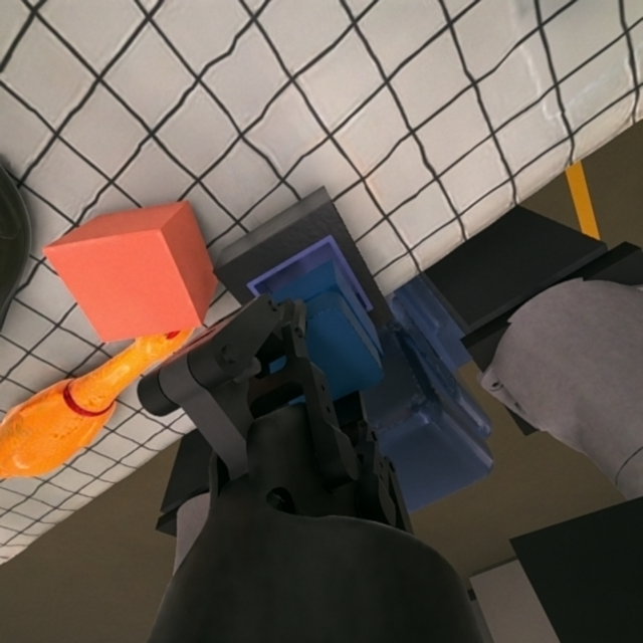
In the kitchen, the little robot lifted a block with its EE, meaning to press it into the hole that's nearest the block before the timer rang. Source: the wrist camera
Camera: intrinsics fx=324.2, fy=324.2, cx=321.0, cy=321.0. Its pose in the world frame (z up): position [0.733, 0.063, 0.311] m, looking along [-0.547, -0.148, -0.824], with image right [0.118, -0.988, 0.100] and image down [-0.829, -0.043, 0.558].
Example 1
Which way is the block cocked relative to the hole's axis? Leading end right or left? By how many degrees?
4° right

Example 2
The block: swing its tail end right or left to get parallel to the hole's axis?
right

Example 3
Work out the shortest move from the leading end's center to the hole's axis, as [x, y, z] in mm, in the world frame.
[0.5, 1.0, 0.0]

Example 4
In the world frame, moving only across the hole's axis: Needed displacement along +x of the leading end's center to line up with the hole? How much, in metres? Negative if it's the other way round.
0.001

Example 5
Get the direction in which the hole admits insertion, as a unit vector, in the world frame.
[0.00, 0.00, -1.00]

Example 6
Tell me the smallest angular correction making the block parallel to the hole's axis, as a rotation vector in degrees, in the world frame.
[4, -2, 0]

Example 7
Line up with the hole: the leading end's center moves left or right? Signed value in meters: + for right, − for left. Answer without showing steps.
-0.001

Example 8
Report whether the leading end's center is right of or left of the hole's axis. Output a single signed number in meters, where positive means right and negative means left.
0.001

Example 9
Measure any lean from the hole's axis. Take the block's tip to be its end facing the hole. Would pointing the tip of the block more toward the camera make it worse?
No

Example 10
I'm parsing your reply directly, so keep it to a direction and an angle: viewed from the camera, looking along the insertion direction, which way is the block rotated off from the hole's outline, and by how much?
counterclockwise 2°

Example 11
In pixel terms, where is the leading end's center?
(316,315)

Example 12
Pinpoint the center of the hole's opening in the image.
(312,297)

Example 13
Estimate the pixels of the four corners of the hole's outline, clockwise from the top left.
(253,285), (328,241), (367,307), (299,343)

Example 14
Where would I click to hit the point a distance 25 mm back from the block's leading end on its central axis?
(317,334)

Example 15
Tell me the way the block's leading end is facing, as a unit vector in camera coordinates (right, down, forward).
[-0.03, -0.52, 0.85]

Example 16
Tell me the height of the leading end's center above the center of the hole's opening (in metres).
0.025

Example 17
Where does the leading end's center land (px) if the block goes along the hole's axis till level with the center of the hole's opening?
(313,297)

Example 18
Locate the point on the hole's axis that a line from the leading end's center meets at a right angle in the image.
(315,314)
